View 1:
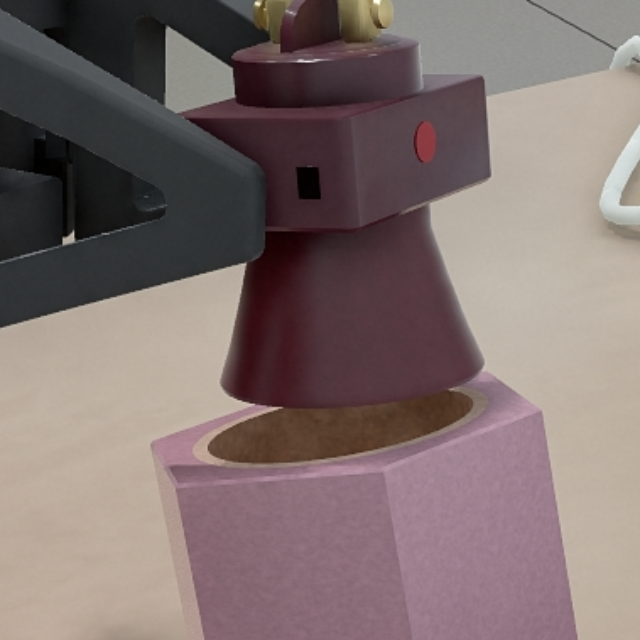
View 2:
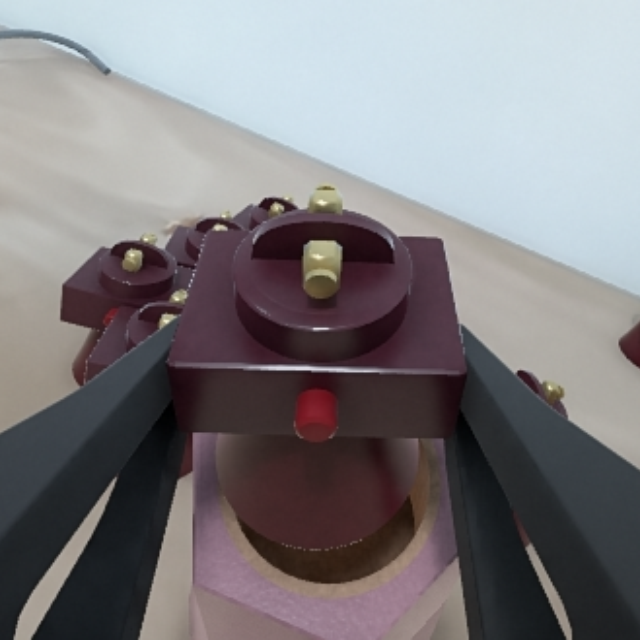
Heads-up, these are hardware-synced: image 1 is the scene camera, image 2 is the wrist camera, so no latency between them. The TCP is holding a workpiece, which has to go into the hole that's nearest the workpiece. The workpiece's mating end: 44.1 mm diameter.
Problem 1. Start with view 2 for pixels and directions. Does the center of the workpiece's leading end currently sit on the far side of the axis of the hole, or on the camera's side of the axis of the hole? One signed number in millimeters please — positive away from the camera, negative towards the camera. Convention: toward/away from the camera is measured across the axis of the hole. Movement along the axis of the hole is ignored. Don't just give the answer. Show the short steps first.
View 2: leading end at [318, 443], hole at [330, 469]
View 1: leading end at [353, 374], hole at [340, 424]
Let g be the gap along the axis, d the offset away from view 2's camera, and s the offset to the right in view 2
s ≈ -3.2 mm
In view 2 it looks 4.8 mm out along the axis: 0.42 g + 0.91 d + 0.02 s = 4.8
In view 1 it looks 7.8 mm out along the axis: 0.97 g - 0.13 d - 0.18 s = 7.8
Solving: g = 7.7 mm, d = 1.8 mm
Final answer: +1.8

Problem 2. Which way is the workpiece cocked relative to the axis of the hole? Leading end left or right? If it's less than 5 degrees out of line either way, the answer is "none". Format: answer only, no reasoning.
none

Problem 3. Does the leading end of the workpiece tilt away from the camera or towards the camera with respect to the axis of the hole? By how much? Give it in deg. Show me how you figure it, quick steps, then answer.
Leading end at [318, 443]
50 mm back along its center line: [322, 279]
If it were straight, that would be at [327, 299]
The difference has a component of 19.8 px away from the camera
At about 4.57 px/mm, that's 19.8 / 4.57 = 4.3 mm
Its rear end leans asin(4.3 / 50) = 5° that way, so its leading end points towards the camera
Final answer: 5 degrees towards

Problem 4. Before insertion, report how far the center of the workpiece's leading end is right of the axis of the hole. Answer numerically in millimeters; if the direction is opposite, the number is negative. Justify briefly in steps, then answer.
Leading end at [318, 443], hole at [330, 469]
Gap along the axis ≈ 7.6 mm
Pushed straight in, it lands at [317, 460]
Its miss has a component of 14.3 px left
Scale that way ≈ 4.41 px/mm
Offset = 14.3 / 4.41 = 3.2 mm
Final answer: -3.2
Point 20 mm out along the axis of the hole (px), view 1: [320, 307]
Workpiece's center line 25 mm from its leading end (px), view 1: [340, 227]
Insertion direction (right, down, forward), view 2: [-0.07, 0.77, 0.64]
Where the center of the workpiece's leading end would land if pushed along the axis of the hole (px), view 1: [360, 418]
